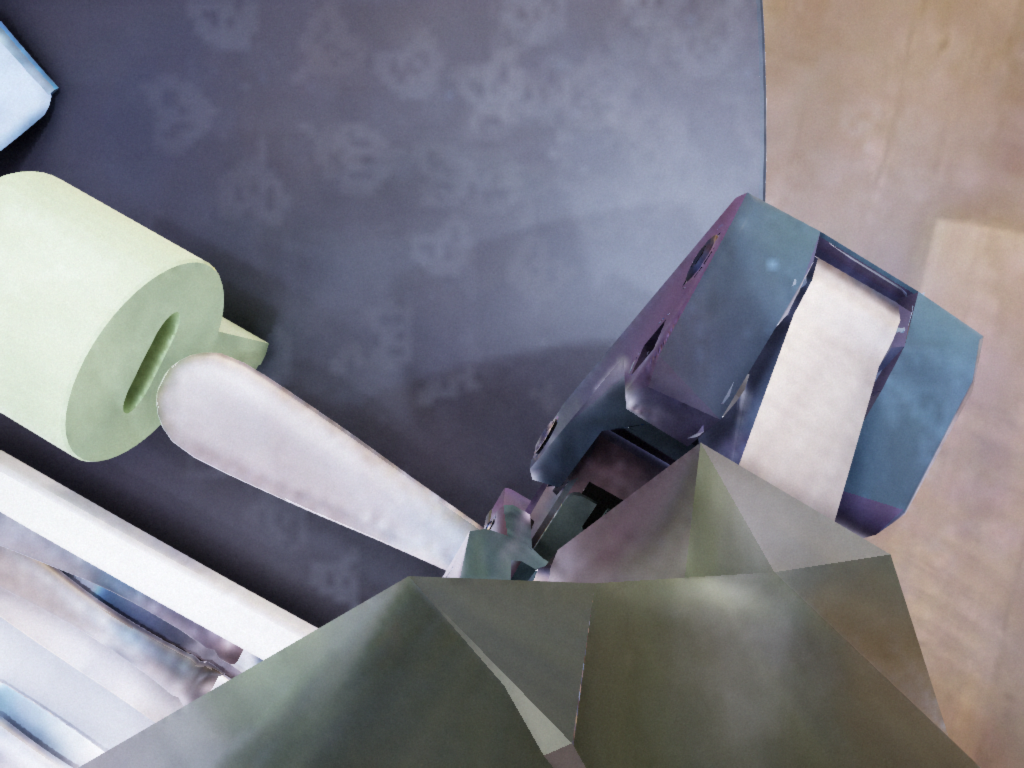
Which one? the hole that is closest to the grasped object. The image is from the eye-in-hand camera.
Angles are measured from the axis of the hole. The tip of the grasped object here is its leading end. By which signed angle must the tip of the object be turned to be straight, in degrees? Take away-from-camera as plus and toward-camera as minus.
+9°
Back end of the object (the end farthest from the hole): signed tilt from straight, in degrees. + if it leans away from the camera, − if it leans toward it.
9°
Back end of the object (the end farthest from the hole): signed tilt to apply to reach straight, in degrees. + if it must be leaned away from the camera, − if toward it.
-9°
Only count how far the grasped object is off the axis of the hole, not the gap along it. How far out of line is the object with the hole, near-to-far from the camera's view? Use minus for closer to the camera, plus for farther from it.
-5 mm
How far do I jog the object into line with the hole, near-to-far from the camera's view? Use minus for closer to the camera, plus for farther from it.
+5 mm
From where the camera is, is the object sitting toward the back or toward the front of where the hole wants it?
front
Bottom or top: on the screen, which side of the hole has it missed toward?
bottom
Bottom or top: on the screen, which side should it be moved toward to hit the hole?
top
